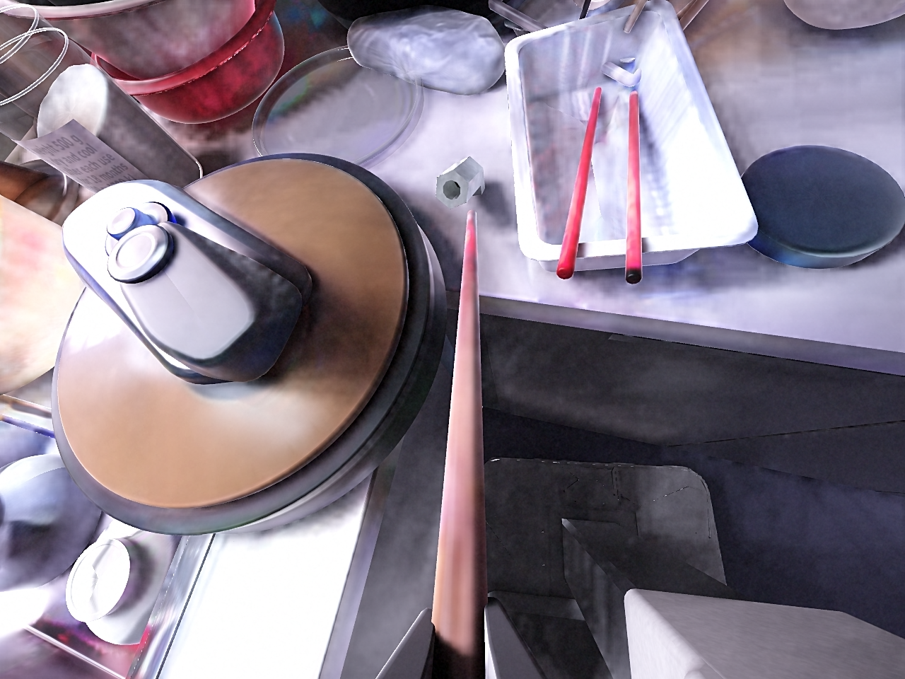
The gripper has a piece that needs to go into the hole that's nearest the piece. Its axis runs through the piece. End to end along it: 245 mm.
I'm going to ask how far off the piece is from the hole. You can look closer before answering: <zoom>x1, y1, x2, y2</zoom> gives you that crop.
<zoom>420, 160, 520, 260</zoom>
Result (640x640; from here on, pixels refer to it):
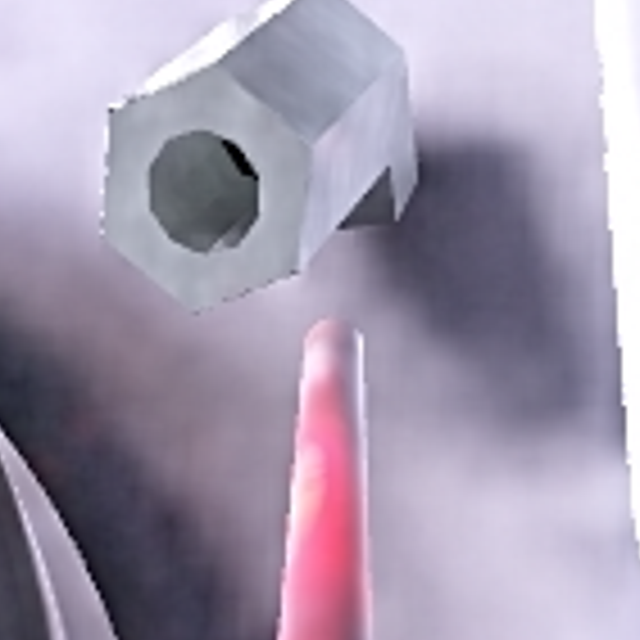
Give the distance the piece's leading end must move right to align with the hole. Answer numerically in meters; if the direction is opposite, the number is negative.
-0.016
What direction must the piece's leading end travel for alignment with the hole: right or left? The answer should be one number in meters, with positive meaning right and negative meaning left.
-0.016
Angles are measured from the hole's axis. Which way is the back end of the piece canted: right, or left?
It's canted right.
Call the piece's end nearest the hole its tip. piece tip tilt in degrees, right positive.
-12.5
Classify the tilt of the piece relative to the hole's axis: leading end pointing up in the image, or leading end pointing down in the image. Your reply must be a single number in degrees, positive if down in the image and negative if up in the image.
-0.7
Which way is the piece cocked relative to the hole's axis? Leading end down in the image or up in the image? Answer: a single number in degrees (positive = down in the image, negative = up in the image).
-0.7
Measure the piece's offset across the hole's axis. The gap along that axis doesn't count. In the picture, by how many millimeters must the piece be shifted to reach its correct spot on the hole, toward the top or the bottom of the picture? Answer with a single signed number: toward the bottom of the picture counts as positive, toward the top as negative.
-14 mm
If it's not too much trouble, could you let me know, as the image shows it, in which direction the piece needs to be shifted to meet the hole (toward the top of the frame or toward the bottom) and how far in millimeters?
Toward the top of the frame, 14 mm
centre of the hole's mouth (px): (203, 193)
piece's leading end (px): (333, 343)
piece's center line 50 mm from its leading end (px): (328, 526)
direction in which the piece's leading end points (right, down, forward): [0.05, -0.62, 0.78]
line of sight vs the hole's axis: 21.1°
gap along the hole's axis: 0.003 m
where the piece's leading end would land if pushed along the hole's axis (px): (339, 335)
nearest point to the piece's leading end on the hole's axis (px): (196, 199)
